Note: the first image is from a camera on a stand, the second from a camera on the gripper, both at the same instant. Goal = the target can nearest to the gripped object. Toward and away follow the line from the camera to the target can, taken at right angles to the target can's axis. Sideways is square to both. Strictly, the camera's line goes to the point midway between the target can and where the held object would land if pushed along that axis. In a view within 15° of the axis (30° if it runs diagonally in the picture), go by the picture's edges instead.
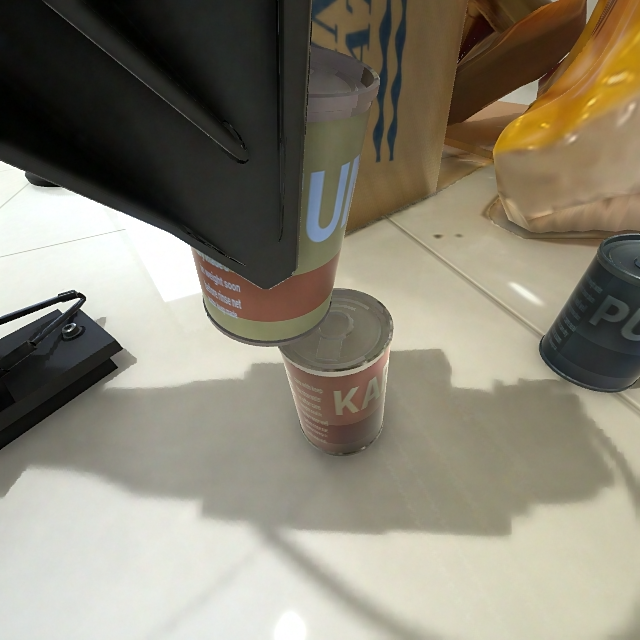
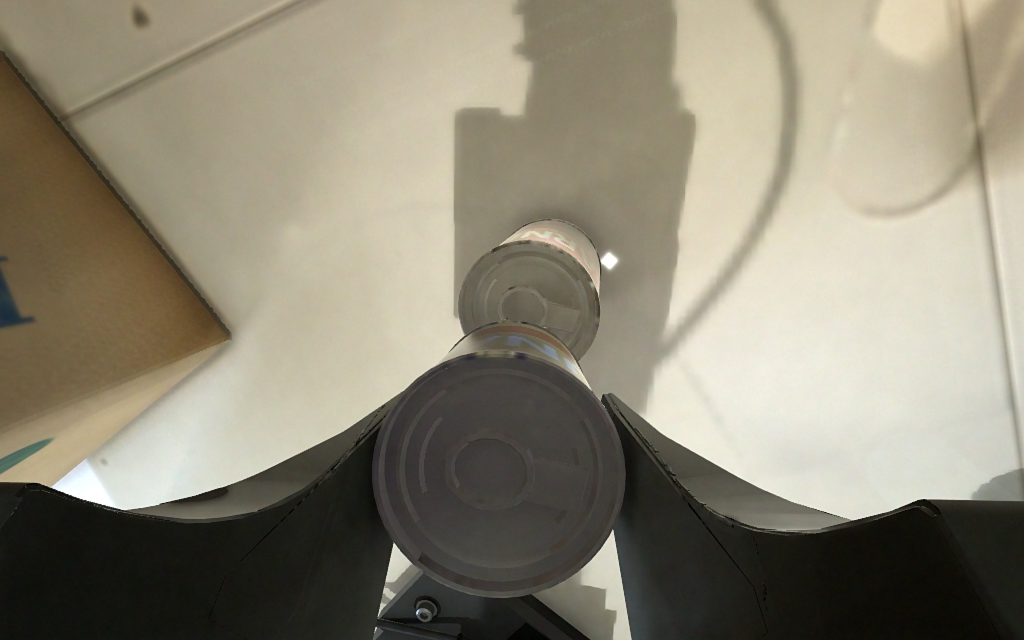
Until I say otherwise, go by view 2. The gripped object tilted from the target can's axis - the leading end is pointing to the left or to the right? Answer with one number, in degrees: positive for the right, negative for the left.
-2

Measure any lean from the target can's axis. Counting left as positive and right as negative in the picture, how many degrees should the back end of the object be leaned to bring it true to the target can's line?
2°

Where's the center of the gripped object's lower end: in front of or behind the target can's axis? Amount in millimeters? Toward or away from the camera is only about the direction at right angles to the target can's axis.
behind, 26 mm

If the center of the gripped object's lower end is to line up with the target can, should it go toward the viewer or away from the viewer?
toward

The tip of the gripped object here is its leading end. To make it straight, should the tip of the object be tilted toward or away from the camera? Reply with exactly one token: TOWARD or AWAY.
TOWARD

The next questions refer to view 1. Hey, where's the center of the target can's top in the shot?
[333, 323]

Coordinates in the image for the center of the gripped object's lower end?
[269, 295]

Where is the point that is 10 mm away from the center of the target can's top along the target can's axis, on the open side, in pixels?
[331, 306]

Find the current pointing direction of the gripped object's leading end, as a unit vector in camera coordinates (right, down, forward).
[-0.12, 0.63, 0.77]

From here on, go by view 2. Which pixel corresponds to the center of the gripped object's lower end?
[510, 394]

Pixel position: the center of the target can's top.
[527, 312]

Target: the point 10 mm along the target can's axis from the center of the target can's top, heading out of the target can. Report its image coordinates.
[523, 319]

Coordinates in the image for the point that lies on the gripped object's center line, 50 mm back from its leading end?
[505, 435]

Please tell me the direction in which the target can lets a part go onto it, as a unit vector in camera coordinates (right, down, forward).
[0.16, -0.28, 0.95]

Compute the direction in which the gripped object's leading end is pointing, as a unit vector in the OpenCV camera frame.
[0.03, -0.08, 1.00]

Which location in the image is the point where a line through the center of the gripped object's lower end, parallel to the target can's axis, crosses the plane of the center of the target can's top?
[517, 377]

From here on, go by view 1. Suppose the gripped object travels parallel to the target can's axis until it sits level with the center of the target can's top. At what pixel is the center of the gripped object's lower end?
[276, 322]

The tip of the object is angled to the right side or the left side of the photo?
It is angled to the left side.

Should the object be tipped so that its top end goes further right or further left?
left
